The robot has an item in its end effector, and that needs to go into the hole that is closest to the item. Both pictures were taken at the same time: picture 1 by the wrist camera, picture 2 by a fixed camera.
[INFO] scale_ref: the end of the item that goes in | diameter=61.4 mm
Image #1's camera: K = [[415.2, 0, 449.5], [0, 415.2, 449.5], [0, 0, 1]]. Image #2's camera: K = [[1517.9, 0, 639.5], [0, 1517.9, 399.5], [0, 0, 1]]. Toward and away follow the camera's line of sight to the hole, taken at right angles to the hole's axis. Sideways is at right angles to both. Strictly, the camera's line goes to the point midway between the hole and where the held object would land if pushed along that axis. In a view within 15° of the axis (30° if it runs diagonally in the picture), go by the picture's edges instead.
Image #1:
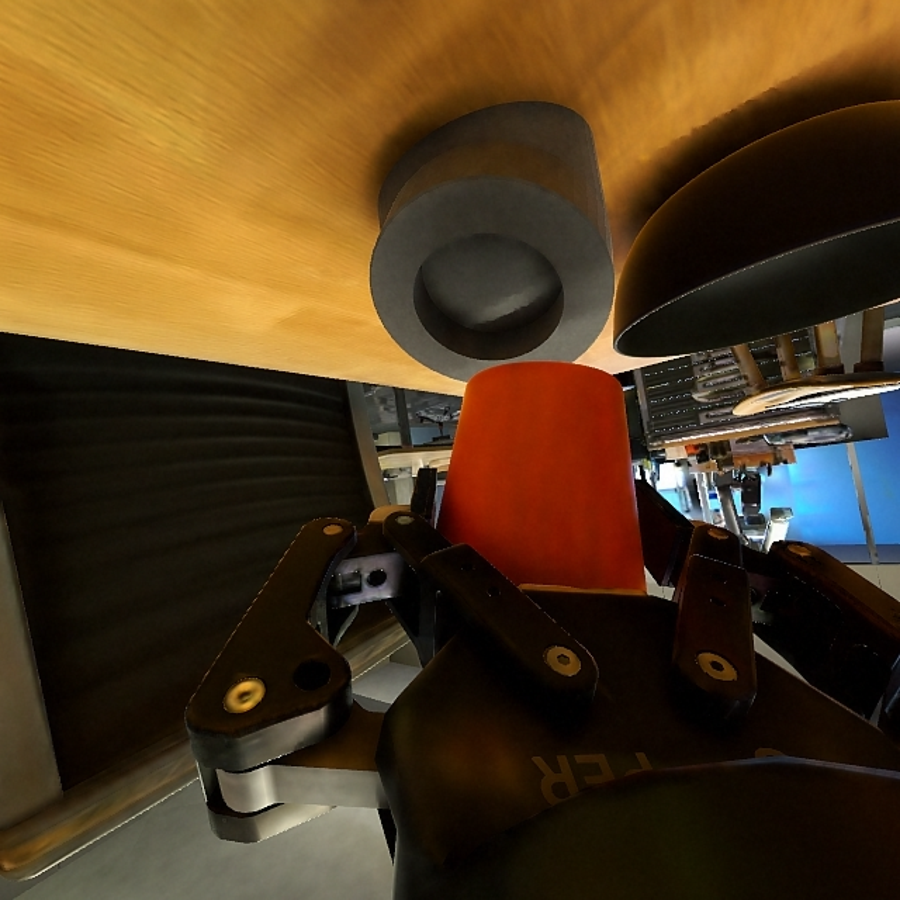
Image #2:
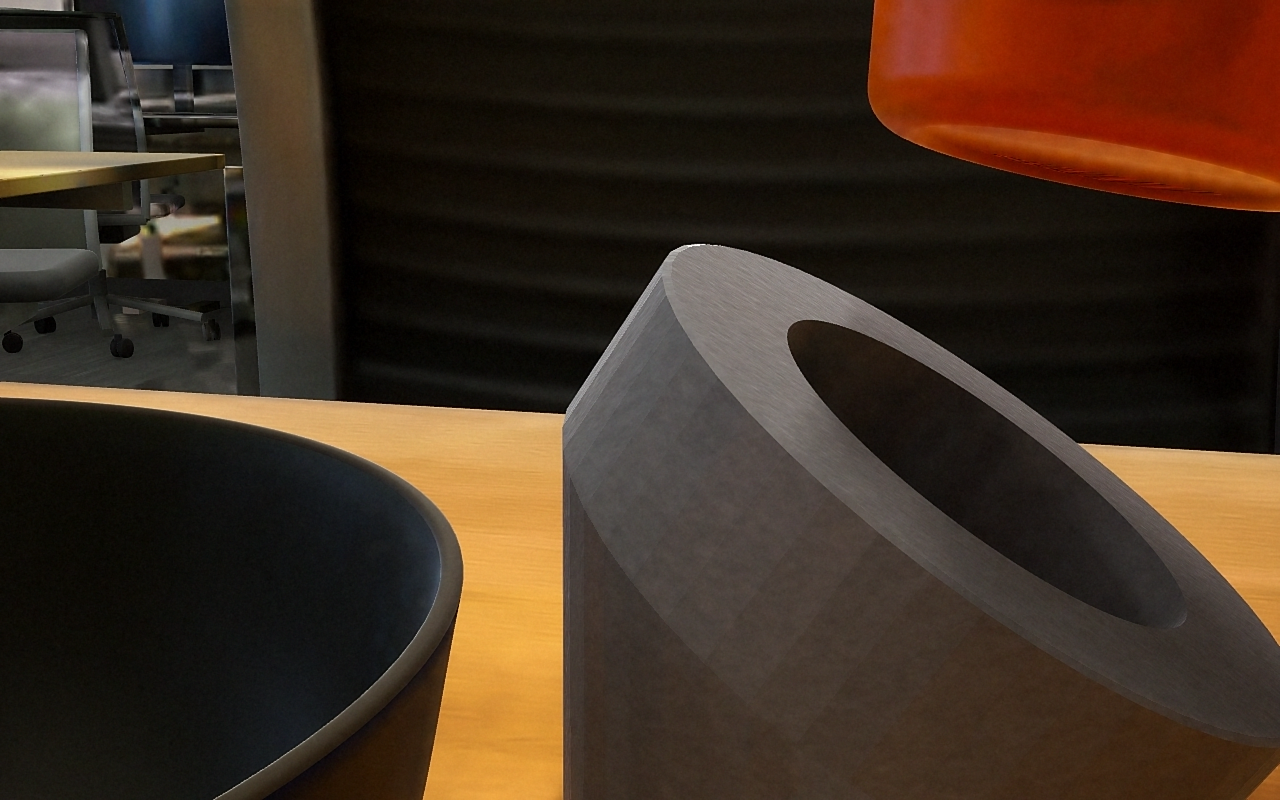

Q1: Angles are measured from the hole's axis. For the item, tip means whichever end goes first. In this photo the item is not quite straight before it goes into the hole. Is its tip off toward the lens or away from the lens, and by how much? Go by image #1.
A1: Toward the lens, 26°

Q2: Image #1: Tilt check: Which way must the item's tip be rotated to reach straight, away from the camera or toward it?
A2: The tip must be rotated 26° away from the camera.

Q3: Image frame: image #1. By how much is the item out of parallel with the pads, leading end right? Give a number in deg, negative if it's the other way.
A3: 2

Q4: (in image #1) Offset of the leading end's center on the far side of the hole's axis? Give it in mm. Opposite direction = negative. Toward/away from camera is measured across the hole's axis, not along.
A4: 0

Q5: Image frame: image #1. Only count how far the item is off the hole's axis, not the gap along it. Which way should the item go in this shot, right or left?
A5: It should go left.

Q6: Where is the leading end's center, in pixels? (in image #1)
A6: (541, 382)

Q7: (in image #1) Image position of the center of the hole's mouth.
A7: (486, 306)

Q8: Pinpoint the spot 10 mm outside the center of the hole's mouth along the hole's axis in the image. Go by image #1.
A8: (483, 321)

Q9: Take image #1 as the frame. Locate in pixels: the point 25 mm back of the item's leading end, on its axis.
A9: (538, 448)

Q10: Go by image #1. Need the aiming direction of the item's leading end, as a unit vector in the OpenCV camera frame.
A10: [0.08, -0.99, 0.11]

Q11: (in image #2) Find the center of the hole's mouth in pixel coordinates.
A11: (985, 463)

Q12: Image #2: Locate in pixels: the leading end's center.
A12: (1102, 169)

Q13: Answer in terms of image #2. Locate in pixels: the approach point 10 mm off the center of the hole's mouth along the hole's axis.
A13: (1030, 406)

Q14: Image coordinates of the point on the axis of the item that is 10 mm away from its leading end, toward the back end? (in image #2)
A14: (1122, 83)

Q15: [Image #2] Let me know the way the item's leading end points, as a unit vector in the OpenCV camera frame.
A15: [-0.20, 0.98, 0.09]

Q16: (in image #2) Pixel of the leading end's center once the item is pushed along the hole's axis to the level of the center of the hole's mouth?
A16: (892, 448)

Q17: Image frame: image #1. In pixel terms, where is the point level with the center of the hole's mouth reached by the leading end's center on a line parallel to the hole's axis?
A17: (545, 309)
